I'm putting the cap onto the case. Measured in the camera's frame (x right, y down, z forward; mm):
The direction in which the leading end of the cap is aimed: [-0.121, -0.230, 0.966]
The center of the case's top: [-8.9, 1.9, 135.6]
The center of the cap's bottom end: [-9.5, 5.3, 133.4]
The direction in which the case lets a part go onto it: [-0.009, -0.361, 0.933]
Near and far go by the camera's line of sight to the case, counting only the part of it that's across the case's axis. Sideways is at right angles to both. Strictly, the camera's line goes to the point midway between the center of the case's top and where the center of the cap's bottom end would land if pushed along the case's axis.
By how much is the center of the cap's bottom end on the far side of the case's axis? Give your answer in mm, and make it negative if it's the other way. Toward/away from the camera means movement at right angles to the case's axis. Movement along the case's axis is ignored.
2.4
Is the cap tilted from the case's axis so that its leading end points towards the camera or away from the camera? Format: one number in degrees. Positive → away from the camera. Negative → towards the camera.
8.6
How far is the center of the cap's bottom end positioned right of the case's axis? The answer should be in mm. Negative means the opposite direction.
-0.3
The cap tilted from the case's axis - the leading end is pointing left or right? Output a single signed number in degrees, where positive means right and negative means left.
-5.2
